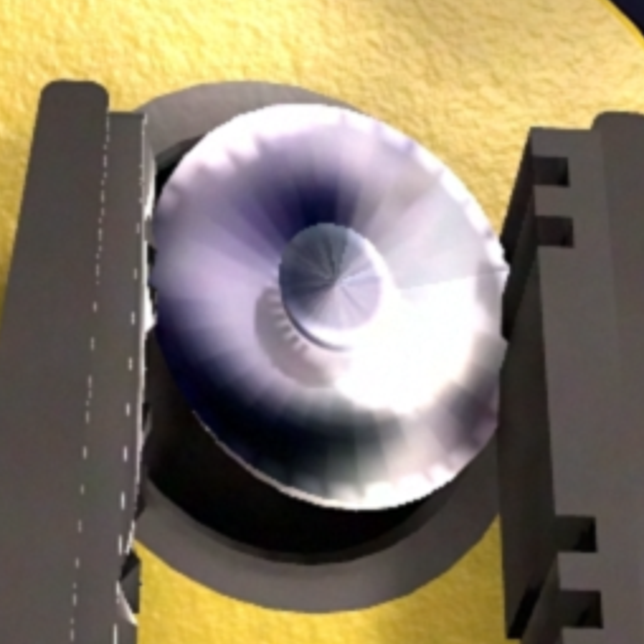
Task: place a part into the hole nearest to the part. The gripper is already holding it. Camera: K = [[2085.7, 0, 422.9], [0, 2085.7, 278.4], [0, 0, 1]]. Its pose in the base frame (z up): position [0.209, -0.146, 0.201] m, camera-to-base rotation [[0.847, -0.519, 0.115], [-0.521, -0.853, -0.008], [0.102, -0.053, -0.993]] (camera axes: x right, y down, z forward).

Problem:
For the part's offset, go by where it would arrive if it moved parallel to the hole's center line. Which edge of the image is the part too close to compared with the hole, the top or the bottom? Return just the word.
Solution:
top
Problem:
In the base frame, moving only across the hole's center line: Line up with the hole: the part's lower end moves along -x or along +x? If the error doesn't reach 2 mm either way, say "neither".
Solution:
-x
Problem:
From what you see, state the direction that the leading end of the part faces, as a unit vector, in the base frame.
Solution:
[-0.01, -0.02, -1.00]
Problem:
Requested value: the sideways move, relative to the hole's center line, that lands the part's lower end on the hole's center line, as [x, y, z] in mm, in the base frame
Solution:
[-3.2, 0.4, 0.0]
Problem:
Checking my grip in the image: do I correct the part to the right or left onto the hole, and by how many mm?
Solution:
Left, 3 mm
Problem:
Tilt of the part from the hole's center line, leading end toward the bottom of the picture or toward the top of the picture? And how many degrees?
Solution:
1° down
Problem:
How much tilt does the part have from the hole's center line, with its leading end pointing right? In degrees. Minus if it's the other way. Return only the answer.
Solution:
0
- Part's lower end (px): [332, 322]
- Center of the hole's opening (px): [282, 345]
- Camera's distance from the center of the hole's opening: 13.9 cm
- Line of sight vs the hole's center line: 2°
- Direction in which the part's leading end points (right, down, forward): [-0.10, 0.08, 0.99]
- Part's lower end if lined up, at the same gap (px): [286, 343]
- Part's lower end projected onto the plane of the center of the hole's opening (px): [326, 325]
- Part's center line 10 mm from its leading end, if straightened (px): [342, 316]
